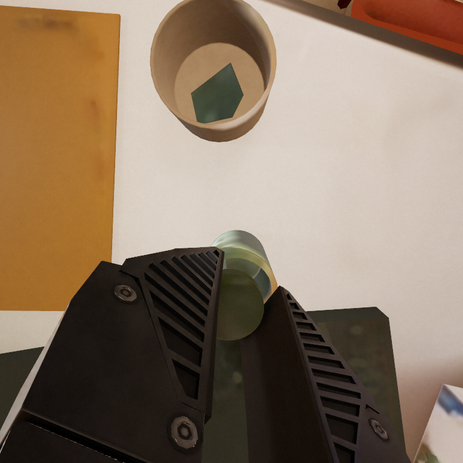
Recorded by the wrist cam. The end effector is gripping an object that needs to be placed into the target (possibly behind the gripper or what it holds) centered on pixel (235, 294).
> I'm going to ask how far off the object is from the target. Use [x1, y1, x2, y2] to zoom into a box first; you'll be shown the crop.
[150, 200, 330, 380]
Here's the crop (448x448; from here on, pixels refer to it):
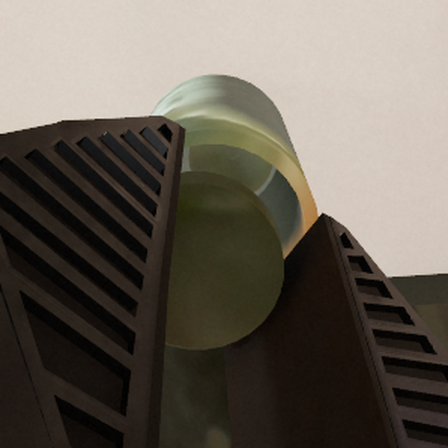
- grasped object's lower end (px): (197, 250)
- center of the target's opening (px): (212, 234)
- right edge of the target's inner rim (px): (306, 240)
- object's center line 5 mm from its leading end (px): (195, 264)
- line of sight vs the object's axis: 24°
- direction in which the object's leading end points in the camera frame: [0.03, -0.18, 0.98]
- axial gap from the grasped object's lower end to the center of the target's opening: 16.0 mm
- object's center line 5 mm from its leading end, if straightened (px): (196, 263)
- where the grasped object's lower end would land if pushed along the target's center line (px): (200, 216)
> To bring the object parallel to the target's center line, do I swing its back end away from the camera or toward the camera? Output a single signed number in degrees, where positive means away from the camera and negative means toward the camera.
-2
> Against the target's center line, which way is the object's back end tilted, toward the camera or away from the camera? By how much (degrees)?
away, 2°
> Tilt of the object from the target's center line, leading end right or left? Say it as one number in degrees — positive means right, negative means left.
0
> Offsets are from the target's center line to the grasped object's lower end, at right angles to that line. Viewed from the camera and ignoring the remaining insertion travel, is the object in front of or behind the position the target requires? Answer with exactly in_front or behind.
in_front
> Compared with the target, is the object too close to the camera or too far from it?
Too close
